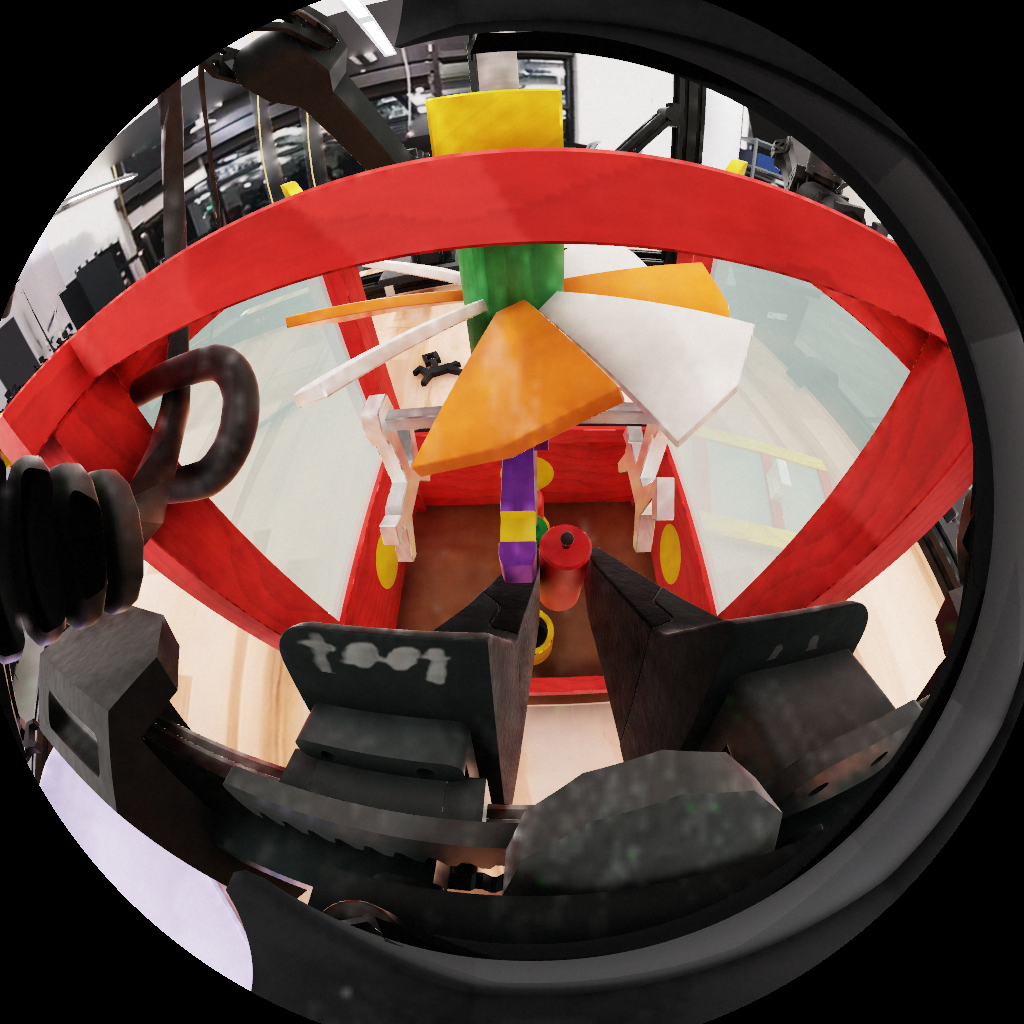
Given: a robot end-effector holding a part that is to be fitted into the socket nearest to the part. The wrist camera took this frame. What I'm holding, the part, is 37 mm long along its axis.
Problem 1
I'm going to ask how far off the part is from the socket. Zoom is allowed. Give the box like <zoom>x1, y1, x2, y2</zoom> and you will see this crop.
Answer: <zoom>480, 480, 660, 660</zoom>
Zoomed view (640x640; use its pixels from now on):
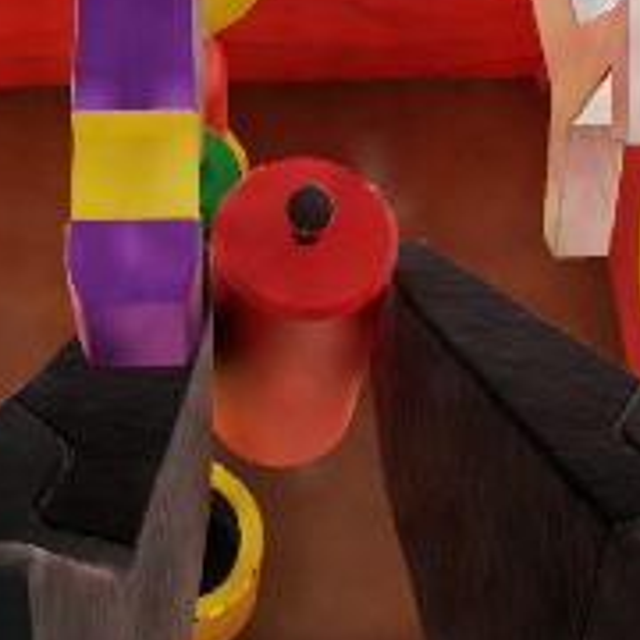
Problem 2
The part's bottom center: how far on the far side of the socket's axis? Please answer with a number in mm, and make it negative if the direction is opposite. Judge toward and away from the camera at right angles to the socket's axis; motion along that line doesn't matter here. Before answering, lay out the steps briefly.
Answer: Bottom at [279, 399], socket at [172, 536]
Gap along the axis ≈ 24.3 mm
Pushed straight in, it lands at [268, 487]
Its miss has a component of 51.9 px away from the camera
Scale that way ≈ 8.48 px/mm
Offset = 51.9 / 8.48 = 6.1 mm
Answer: 6.1
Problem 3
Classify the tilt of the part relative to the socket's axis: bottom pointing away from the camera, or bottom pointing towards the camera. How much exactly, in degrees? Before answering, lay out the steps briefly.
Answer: If it were straight, the part would be seen about 24° from end-on
It's seen about 23° from end-on
Its tail end leans 24 - 23 = 1° towards the camera, so its bottom points away from the camera
Answer: 1 degree away
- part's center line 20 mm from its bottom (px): [294, 305]
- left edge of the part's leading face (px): [205, 397]
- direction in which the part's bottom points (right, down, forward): [0.04, 0.57, 0.82]
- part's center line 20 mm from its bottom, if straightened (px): [290, 300]
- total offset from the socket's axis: 12.0 mm
